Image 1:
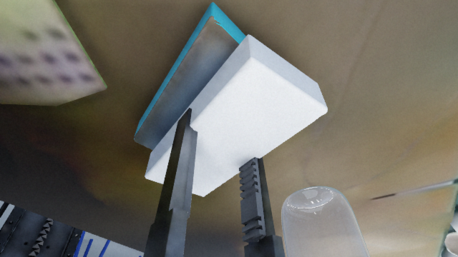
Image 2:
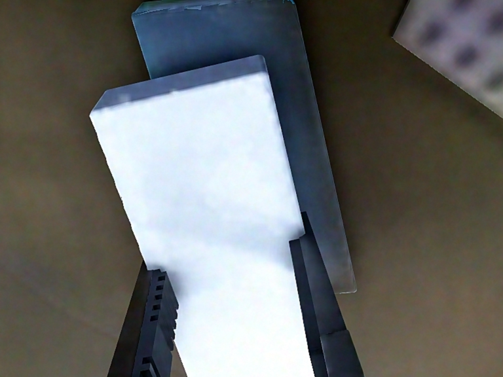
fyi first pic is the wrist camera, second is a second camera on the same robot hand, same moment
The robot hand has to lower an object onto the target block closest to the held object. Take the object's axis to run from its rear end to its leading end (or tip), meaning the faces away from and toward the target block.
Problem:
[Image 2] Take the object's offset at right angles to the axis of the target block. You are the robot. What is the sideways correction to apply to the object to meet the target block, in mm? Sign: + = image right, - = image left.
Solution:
+10.2 mm

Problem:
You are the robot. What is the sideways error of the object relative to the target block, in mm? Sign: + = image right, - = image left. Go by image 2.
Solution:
-10.2 mm

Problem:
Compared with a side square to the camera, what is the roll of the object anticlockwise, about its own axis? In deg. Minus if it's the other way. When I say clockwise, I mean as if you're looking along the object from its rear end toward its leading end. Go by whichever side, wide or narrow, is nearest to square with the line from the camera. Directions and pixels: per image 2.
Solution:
14.6

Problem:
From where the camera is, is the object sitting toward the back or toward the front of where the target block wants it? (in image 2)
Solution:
back

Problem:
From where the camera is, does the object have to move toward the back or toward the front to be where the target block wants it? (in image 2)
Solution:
front

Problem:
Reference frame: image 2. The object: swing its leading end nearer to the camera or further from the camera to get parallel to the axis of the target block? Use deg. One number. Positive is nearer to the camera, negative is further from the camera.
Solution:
1.0

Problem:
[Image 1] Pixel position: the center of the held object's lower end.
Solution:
(221, 124)

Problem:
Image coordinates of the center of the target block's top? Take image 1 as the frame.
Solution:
(193, 113)

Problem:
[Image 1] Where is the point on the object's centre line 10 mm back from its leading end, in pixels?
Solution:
(221, 137)

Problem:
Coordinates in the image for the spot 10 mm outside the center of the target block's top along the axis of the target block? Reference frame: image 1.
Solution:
(192, 124)

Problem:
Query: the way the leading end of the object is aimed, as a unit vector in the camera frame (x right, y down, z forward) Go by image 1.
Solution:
[-0.01, -0.75, 0.67]

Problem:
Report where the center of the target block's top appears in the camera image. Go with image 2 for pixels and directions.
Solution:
(257, 172)

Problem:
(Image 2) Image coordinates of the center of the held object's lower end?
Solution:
(229, 235)

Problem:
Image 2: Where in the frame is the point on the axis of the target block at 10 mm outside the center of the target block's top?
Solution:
(259, 186)

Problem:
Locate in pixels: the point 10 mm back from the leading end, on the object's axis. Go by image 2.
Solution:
(229, 253)

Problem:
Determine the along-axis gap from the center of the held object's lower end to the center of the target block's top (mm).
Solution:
13.0 mm

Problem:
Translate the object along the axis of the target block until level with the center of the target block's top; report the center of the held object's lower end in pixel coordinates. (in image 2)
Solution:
(229, 214)

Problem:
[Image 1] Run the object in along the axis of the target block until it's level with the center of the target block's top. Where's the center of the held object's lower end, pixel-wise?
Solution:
(221, 109)
